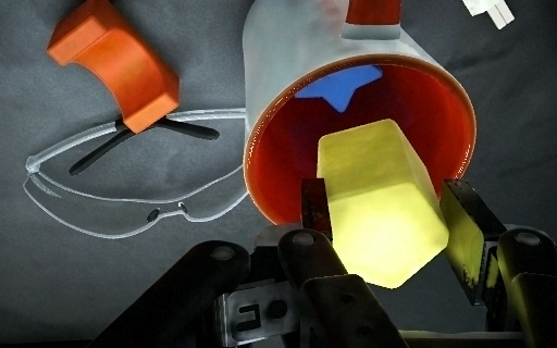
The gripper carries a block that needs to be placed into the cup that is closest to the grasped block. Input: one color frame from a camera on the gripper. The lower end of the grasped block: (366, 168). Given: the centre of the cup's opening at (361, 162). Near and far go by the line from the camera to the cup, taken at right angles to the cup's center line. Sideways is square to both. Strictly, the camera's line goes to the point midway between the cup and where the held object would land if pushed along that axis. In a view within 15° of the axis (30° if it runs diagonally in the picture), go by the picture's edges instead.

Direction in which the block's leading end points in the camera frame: [0.03, -0.53, 0.85]
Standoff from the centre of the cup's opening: 12.2 mm
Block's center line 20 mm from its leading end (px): (373, 200)
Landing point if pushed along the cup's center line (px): (358, 148)
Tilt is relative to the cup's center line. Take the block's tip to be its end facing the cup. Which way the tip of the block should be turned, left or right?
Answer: It should be turned to the left.
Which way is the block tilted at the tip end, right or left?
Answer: Right
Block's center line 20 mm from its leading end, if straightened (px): (381, 206)
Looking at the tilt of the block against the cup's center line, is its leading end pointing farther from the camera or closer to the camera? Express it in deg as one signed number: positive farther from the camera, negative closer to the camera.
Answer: 10.5
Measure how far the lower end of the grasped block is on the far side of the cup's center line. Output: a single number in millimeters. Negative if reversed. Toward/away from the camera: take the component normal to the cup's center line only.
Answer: -7.2
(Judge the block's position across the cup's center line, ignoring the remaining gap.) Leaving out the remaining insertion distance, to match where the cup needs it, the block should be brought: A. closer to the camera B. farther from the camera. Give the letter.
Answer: B
